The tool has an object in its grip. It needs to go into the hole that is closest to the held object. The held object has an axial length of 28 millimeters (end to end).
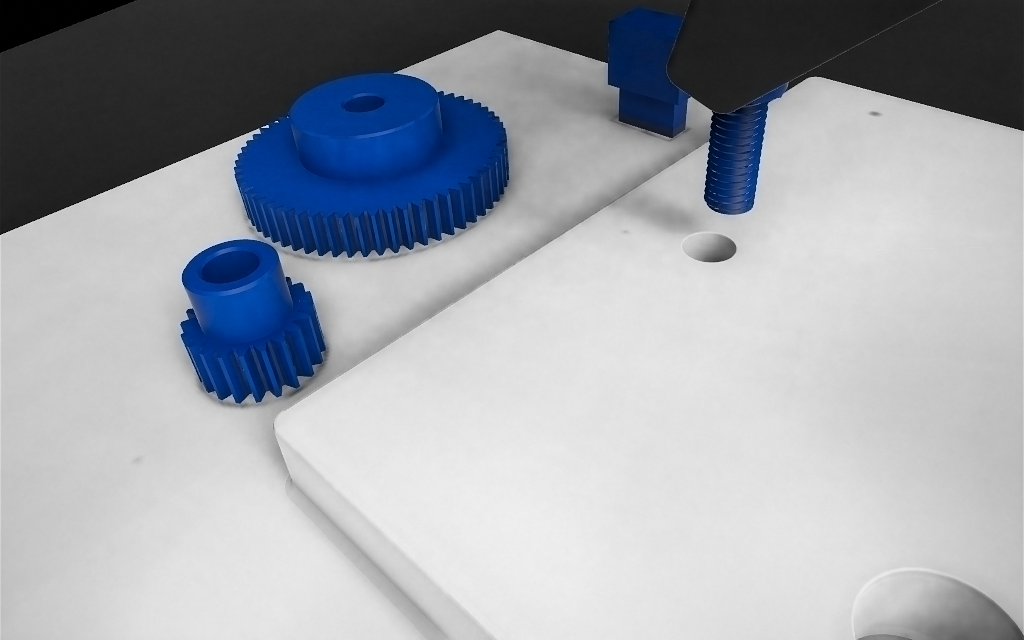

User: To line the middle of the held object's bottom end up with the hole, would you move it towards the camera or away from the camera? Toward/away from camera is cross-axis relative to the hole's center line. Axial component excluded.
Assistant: towards

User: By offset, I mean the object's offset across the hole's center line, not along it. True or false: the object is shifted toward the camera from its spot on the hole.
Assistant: False

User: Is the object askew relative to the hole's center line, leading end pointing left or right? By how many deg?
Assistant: right, 1°

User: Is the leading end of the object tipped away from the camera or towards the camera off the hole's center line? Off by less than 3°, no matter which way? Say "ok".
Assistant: ok

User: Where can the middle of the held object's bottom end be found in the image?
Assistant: [728, 201]

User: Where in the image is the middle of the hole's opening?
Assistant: [709, 246]

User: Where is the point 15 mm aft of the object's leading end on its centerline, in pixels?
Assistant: [738, 118]

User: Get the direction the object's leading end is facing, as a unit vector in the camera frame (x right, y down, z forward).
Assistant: [0.08, 0.75, 0.65]

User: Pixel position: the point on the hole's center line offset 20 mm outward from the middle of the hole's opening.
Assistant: [721, 141]

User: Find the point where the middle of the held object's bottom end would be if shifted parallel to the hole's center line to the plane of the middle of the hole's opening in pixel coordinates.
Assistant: [722, 243]
